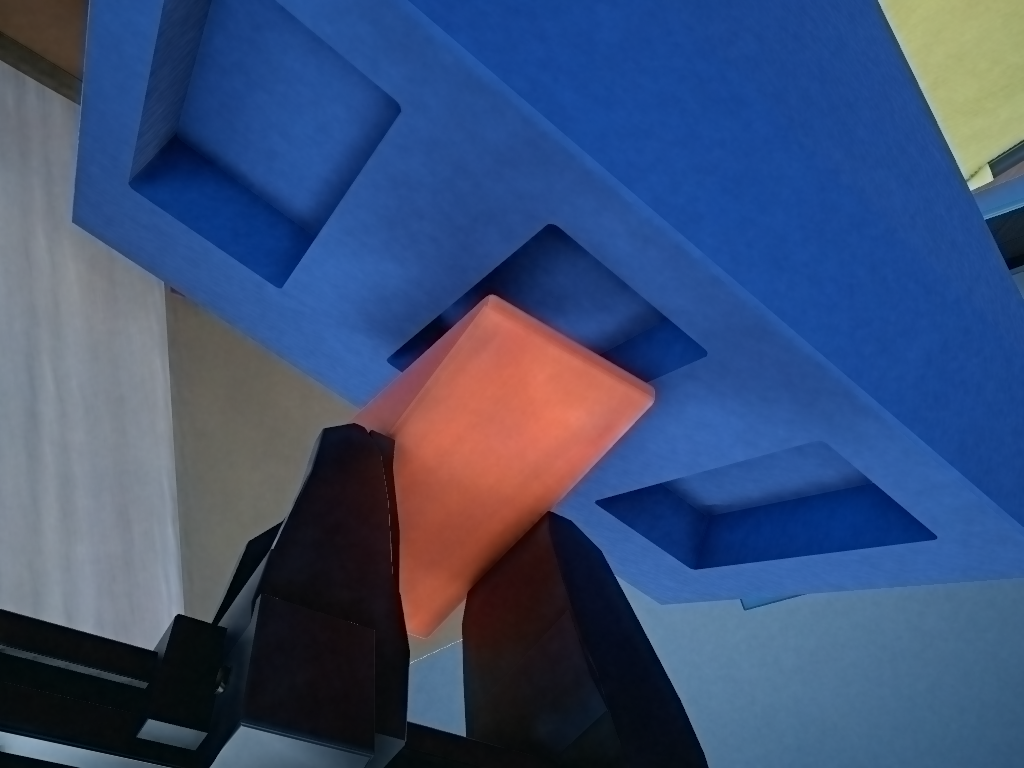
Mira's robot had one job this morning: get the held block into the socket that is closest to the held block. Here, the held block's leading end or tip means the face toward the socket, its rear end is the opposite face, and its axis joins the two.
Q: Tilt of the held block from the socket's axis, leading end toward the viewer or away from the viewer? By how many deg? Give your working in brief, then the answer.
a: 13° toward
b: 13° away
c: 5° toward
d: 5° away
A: If it were straight, the held block would be seen about 64° from end-on
It's seen about 59° from end-on
Its rear end leans 64 - 59 = 5° toward the viewer, so its leading end points away from the viewer
Answer: d
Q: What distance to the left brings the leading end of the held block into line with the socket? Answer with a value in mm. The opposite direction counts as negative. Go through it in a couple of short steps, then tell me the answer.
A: Leading end at (468, 420), socket at (524, 357)
Gap along the axis ≈ 15.0 mm
Pushed straight in, it lands at (502, 349)
Its miss has a component of 23.1 px to the left
Scale that way ≈ 5.89 px/mm
Offset = 23.1 / 5.89 = 3.9 mm
Answer: -3.9
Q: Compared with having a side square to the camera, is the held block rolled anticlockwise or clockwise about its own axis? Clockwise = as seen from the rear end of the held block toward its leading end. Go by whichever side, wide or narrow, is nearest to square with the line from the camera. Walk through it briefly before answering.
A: Across its leading end, its midline runs from (387, 382) to (541, 454)
Square to the camera, that would run from (378, 402) to (557, 437)
So it's rolled about 26° clockwise
Answer: clockwise
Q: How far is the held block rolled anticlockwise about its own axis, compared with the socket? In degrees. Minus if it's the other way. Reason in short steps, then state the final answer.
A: Across its leading end, its midline runs from (387, 382) to (541, 454)
Matched to the socket, that would run from (386, 382) to (541, 453)
So it's rolled about 1° clockwise
Answer: -1
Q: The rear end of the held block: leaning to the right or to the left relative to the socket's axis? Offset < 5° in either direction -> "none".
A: right
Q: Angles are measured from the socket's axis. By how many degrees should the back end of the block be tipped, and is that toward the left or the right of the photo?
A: 13°, toward the left.
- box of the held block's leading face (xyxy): [316, 289, 661, 503]
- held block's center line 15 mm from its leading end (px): (451, 504)
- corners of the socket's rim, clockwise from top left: (384, 360), (550, 221), (713, 353), (507, 444)
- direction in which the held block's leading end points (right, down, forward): [0.14, -0.82, 0.56]
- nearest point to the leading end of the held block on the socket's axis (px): (490, 429)
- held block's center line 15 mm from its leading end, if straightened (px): (428, 500)
